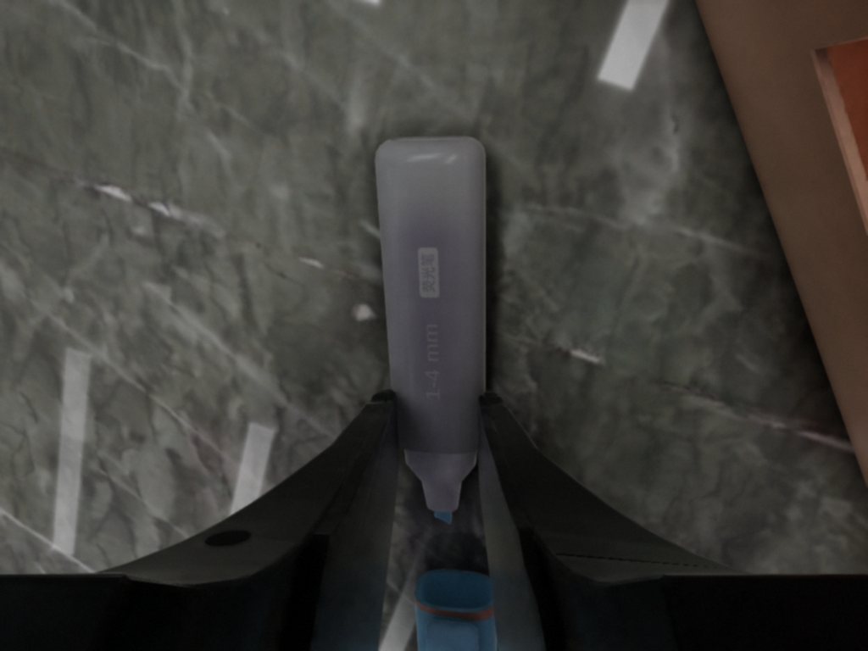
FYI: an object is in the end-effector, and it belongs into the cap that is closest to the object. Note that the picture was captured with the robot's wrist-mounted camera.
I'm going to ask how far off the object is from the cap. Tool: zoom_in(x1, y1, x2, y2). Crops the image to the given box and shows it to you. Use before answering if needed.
zoom_in(300, 370, 560, 630)
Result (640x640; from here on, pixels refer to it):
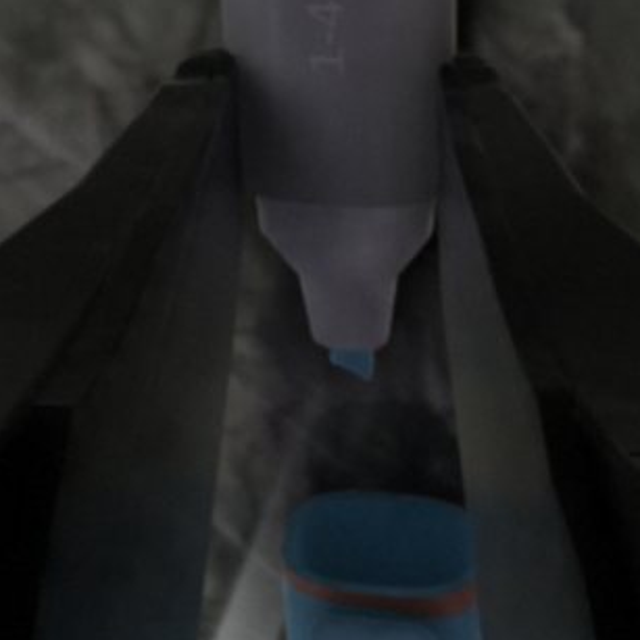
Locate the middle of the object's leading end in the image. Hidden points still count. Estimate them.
x=360, y=374
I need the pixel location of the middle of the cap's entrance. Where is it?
x=383, y=541
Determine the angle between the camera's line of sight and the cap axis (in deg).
45.9
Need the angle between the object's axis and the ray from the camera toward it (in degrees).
48.2
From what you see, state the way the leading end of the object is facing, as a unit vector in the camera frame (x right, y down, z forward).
[0.03, 0.92, 0.39]
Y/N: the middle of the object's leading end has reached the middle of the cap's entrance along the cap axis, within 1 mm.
no
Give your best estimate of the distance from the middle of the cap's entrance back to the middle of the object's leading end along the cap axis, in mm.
20.8
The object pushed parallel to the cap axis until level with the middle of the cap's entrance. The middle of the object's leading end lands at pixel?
x=365, y=521
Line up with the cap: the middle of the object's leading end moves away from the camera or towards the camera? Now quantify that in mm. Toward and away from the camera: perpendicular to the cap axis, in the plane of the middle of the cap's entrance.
3.1 mm towards
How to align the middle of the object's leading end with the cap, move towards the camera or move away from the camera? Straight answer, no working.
towards
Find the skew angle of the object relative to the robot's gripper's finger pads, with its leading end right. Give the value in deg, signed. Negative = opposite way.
0.1
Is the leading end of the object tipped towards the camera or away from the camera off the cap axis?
away
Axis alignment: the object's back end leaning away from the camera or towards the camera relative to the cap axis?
towards
